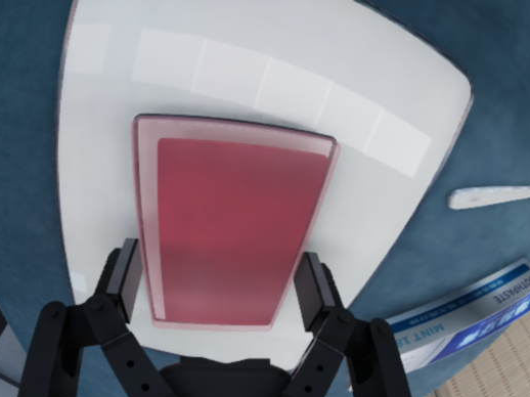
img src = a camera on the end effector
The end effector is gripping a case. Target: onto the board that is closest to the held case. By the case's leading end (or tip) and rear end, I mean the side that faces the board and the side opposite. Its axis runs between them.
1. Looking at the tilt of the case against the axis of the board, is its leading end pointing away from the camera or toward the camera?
toward
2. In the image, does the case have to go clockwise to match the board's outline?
Yes.
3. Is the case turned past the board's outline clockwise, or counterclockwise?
counterclockwise
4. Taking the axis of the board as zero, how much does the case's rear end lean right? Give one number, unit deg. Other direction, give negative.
5
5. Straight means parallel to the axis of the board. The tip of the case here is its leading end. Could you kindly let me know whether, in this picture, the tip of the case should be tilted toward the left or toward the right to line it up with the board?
The tip should be tilted toward the right.
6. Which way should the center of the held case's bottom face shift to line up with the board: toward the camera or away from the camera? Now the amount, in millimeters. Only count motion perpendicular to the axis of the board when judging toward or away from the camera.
away, 1.2 mm
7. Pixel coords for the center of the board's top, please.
[224, 235]
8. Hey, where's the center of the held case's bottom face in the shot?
[221, 251]
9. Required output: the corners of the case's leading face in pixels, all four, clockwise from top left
[133, 113], [338, 137], [270, 325], [152, 320]
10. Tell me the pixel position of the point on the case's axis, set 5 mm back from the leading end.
[221, 257]
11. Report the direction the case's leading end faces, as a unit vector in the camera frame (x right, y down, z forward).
[-0.06, -0.64, 0.77]
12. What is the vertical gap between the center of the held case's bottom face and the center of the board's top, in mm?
17.1 mm
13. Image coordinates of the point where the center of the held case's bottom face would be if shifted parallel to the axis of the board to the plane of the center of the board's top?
[223, 233]
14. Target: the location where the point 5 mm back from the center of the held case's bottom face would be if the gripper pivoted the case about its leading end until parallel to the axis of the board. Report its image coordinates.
[220, 257]
